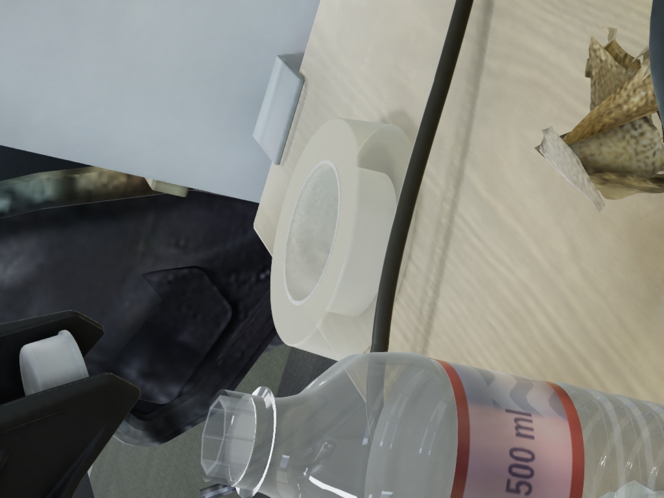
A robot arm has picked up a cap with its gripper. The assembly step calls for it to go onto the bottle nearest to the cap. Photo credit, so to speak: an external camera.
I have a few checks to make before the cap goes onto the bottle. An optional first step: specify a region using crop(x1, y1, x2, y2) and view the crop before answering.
crop(0, 148, 350, 498)
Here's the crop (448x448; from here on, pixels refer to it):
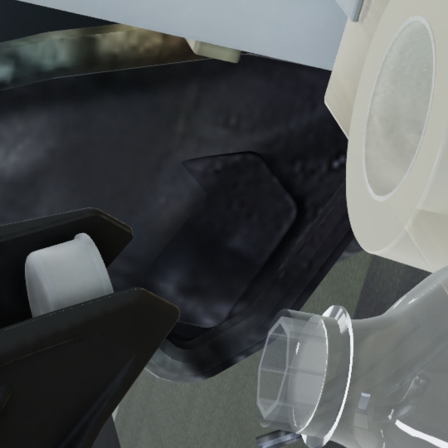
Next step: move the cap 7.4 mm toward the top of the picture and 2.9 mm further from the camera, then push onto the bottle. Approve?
Not yet. That move goes the wrong way. Tilt the cap's back end 25 degrees toward the top of the picture, pivoting on its leading end. Move the cap 7.4 mm toward the bottom of the picture and 2.9 mm further from the camera. Then guide it straight on.
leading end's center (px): (101, 300)
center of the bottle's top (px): (272, 367)
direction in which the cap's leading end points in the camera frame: [0.91, -0.24, 0.35]
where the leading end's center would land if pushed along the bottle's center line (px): (283, 333)
